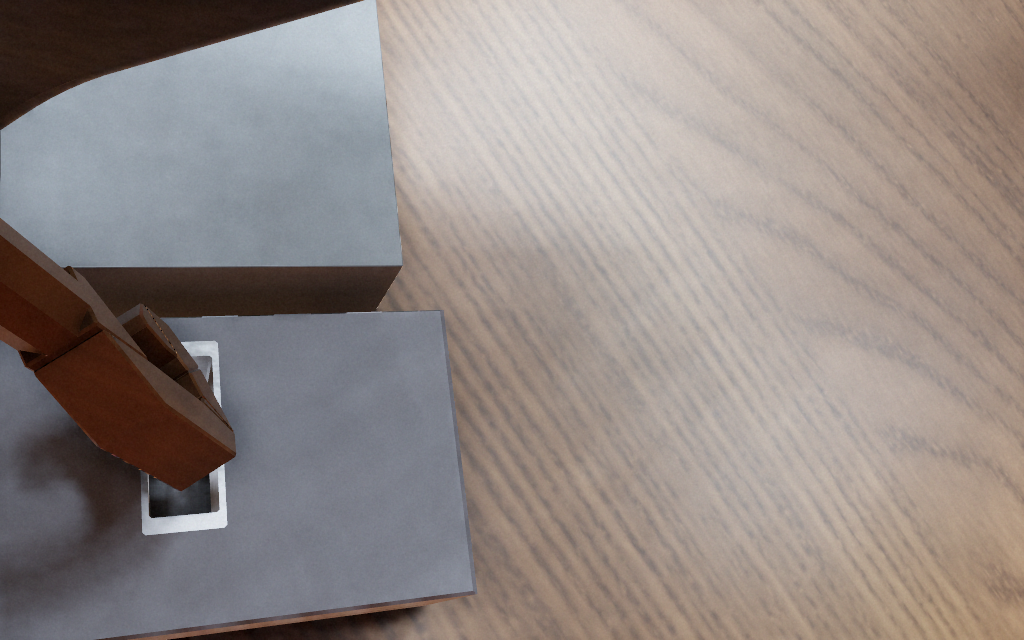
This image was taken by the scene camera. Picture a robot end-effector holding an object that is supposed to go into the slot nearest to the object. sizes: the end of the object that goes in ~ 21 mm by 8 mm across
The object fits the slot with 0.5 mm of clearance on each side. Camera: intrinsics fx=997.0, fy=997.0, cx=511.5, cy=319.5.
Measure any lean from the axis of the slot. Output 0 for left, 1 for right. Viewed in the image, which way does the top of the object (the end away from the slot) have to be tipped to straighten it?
1
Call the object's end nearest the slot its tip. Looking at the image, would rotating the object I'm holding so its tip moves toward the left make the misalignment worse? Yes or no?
No
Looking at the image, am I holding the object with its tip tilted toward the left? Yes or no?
No
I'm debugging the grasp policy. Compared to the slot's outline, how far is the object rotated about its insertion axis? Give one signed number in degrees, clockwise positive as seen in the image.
-24°
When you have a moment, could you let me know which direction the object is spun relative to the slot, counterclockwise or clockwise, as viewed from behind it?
Counterclockwise
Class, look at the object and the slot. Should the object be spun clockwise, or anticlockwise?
clockwise
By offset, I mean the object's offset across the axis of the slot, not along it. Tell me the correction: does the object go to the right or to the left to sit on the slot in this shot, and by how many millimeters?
To the left, 0.9 millimeters
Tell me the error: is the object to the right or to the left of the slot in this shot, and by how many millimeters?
To the right, 0.9 millimeters
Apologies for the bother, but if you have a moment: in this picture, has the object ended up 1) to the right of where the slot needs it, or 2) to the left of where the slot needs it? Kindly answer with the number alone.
1
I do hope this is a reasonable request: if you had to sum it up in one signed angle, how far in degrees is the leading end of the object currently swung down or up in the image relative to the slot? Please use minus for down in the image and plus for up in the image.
-4°
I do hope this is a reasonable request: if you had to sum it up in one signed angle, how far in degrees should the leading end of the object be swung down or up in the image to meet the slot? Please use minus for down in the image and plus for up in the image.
+4°
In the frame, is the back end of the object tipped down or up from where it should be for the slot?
up
